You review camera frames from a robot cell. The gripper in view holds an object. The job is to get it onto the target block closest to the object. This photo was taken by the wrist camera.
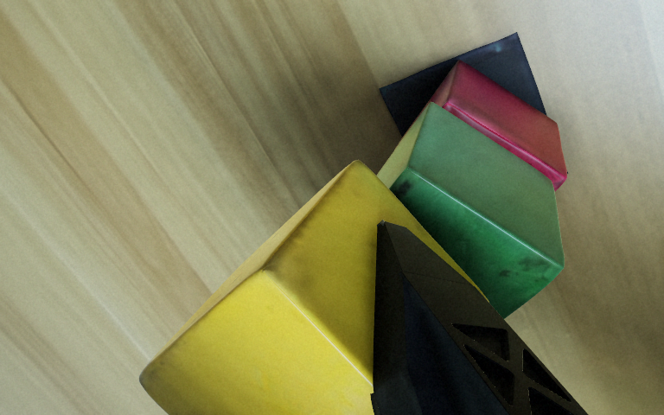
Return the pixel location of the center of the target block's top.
x=432, y=275
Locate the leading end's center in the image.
x=362, y=275
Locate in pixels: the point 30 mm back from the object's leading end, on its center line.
x=306, y=377
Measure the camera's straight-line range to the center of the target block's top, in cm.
11.2 cm
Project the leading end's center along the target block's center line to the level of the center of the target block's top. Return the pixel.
x=372, y=248
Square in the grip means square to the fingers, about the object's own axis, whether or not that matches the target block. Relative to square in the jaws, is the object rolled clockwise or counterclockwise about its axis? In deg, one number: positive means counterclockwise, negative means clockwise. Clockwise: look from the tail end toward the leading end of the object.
-2.4
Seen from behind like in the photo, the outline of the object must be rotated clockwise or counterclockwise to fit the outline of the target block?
counterclockwise
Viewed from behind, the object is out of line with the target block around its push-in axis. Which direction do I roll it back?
Counterclockwise
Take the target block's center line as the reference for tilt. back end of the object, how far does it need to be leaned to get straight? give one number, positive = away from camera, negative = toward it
+5.1°
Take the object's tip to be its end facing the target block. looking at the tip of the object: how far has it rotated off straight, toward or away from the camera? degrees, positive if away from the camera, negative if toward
+5.1°
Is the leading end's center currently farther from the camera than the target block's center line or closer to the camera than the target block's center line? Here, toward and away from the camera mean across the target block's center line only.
Closer
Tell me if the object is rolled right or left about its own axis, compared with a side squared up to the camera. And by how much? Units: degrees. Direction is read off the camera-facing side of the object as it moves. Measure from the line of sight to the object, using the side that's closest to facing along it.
Right, 21.2°
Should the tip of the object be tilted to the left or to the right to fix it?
The tip should be tilted to the left.
